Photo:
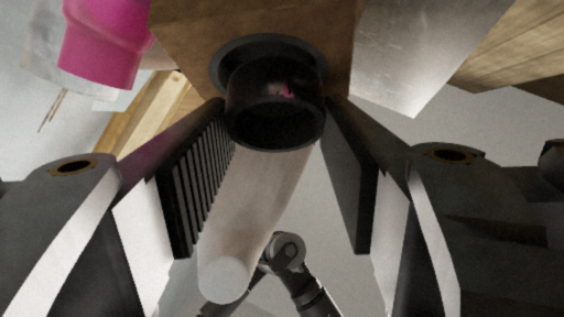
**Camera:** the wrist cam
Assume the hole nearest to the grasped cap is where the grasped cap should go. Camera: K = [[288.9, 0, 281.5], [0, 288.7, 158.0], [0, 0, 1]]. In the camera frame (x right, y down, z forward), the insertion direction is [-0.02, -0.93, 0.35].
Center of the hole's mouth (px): (269,77)
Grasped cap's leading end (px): (275,89)
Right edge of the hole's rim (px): (319,77)
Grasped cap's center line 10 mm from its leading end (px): (275,111)
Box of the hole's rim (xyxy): [217, 40, 320, 104]
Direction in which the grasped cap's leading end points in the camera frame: [-0.02, -0.89, 0.45]
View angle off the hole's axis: 54°
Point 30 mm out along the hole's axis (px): (269,152)
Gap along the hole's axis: 3.8 mm
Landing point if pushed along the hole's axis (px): (275,80)
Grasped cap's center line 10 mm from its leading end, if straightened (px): (275,113)
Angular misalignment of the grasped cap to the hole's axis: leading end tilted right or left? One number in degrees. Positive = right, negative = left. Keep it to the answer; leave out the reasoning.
0
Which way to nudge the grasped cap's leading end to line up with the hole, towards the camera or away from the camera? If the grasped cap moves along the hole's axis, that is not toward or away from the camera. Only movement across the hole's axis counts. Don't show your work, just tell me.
Towards
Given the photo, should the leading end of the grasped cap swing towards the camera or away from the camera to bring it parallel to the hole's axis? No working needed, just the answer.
Towards
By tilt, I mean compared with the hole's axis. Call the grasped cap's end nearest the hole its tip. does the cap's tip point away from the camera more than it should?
yes
